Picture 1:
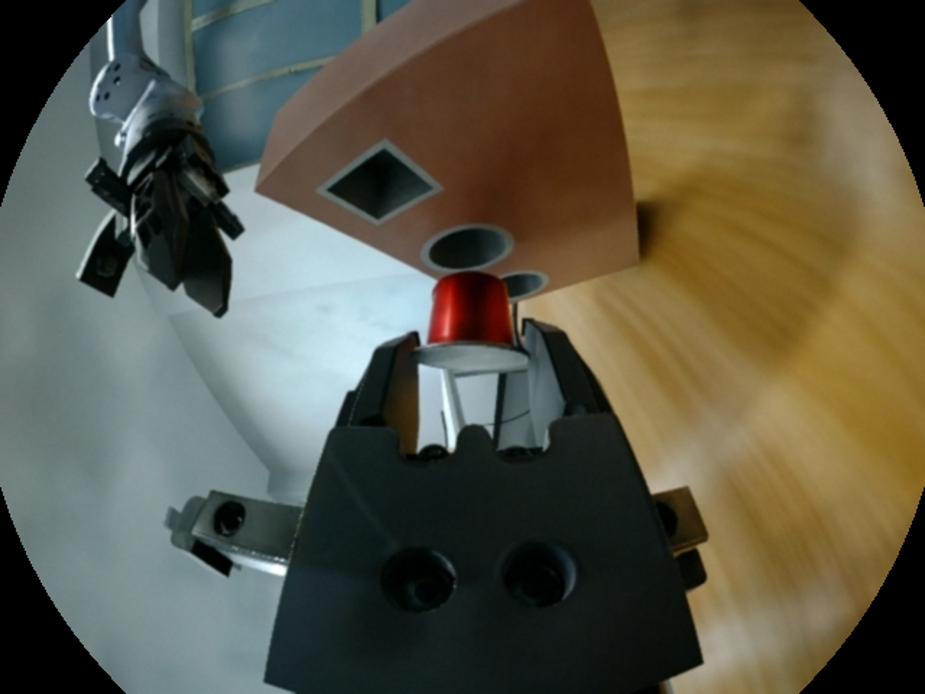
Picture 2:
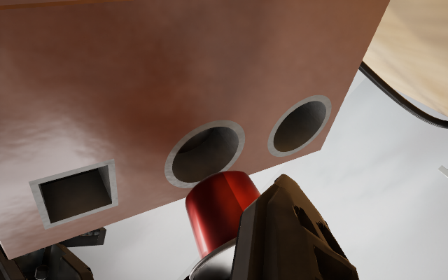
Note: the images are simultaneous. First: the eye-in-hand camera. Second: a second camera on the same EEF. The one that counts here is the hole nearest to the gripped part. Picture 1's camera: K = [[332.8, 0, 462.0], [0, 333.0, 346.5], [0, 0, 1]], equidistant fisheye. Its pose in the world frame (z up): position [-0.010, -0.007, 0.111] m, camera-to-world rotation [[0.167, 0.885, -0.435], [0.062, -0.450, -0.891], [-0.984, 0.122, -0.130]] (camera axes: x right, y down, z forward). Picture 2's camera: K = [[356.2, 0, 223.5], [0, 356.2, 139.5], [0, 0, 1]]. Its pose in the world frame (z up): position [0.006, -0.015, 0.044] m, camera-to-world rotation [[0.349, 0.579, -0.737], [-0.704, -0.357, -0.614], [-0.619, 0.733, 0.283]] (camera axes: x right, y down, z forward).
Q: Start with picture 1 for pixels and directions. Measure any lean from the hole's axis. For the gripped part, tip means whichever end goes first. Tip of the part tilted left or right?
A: Right
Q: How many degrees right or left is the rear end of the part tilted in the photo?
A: 10° left.
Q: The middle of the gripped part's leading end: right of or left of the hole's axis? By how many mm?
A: left, 0.5 mm
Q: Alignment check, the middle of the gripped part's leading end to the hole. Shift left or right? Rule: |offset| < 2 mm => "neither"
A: neither
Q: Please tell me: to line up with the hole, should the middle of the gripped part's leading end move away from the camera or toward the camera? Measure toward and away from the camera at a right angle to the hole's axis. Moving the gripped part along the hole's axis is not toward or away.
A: away
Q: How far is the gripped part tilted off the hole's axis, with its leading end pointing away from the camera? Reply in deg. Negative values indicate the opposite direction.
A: 1
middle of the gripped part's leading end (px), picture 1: (471, 277)
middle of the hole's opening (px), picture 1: (467, 250)
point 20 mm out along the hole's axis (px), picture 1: (477, 301)
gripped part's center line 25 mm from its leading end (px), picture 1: (470, 350)
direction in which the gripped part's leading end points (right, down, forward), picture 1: [0.02, -0.97, 0.24]
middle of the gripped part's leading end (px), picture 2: (213, 181)
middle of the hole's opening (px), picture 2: (206, 156)
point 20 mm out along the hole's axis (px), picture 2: (233, 195)
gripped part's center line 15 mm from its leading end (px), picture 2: (230, 219)
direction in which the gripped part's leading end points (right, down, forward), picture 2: [-0.39, -0.76, 0.52]
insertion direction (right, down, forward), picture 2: [-0.49, -0.64, 0.59]
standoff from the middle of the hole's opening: 12.9 mm
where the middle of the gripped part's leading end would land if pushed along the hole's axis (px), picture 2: (196, 156)
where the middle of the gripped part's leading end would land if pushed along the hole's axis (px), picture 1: (465, 244)
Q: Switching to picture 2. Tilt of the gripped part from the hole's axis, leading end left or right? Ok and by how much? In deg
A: right, 8°
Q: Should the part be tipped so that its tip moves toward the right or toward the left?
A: Its tip should move toward the left.
